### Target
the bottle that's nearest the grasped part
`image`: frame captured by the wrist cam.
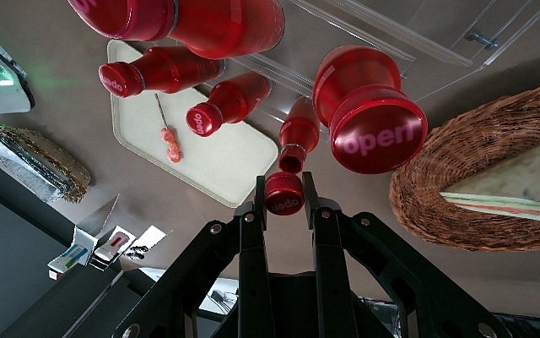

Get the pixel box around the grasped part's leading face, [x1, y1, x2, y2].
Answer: [264, 171, 302, 200]
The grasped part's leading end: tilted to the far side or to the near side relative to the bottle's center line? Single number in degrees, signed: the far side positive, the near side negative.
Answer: 3
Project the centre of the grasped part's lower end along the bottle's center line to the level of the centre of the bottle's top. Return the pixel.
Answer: [290, 161]
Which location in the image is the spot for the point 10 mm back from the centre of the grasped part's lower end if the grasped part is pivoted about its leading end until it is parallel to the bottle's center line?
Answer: [280, 196]
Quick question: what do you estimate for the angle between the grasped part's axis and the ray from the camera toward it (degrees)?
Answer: 41 degrees
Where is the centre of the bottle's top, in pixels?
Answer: [290, 165]
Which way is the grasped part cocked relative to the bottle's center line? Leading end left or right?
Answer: left
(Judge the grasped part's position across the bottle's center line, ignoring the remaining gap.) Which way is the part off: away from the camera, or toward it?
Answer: toward
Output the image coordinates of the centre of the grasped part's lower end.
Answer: [283, 186]
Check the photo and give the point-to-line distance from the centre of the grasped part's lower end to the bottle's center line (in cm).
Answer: 0.41 cm
